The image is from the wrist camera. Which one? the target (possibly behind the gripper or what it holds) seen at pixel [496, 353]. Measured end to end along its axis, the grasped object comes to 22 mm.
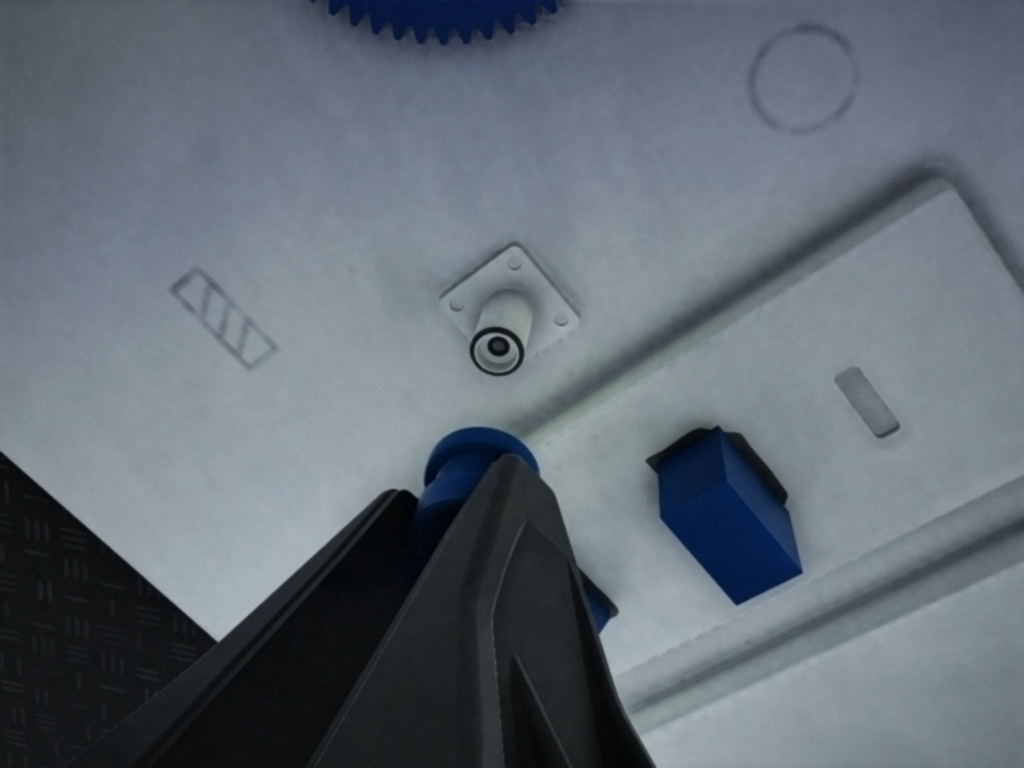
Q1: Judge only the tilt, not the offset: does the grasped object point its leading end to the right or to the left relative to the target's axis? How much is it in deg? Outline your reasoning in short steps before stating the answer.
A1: Leading end at (483, 473)
10 mm back along its center line: (471, 520)
If it were straight, that would be at (471, 519)
The difference has a component of 0.4 px to the left
At about 8.36 px/mm, that's 0.4 / 8.36 = 0.0 mm
Its back end leans asin(0.0 / 10) = 0° that way
So: 0°

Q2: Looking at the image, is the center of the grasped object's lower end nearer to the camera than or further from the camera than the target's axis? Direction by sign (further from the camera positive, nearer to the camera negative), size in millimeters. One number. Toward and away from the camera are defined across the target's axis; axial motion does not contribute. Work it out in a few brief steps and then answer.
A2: Leading end at (483, 473), target at (496, 353)
Gap along the axis ≈ 29.4 mm
Pushed straight on, it lands at (511, 366)
Its miss has a component of 8.5 px further from the camera
Scale that way ≈ 5.73 px/mm
Offset = 8.5 / 5.73 = 1.5 mm
So: 1.5
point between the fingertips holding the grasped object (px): (463, 490)
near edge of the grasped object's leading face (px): (497, 426)
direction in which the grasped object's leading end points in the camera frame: [0.13, -0.49, 0.86]
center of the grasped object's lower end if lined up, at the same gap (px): (465, 458)
